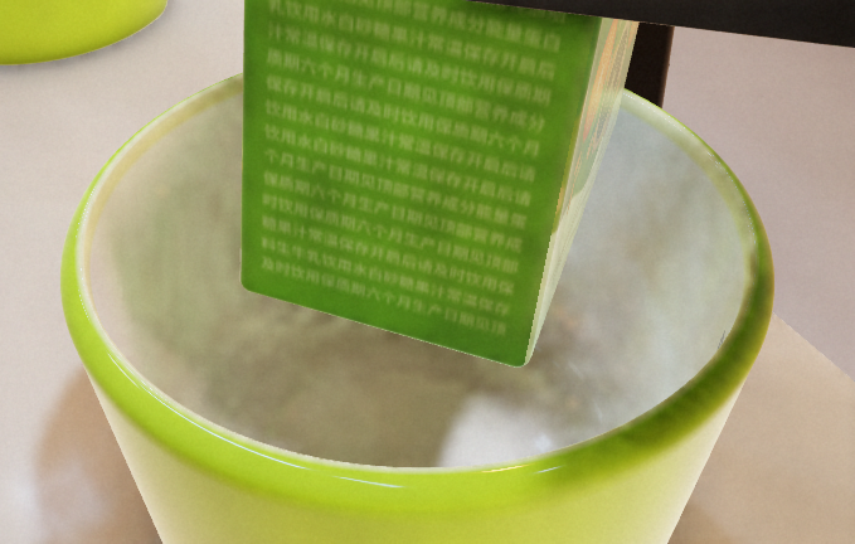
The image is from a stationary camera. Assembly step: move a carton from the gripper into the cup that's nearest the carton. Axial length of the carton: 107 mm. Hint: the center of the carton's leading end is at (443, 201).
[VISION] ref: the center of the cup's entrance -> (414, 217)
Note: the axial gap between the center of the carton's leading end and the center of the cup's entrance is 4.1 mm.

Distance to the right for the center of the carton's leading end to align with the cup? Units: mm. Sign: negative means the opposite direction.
-4.4
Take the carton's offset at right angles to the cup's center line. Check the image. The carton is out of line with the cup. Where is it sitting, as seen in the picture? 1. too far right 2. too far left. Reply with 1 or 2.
1
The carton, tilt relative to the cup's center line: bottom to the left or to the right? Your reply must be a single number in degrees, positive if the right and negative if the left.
-5
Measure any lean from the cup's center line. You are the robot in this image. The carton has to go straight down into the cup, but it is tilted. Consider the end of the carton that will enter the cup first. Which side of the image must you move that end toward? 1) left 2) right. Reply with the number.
2
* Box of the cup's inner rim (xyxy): [86, 46, 749, 466]
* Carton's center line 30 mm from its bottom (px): (467, 31)
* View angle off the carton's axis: 53 deg
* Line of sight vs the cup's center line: 52 deg
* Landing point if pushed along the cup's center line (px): (443, 222)
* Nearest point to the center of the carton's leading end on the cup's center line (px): (415, 196)
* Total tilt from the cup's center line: 5 deg
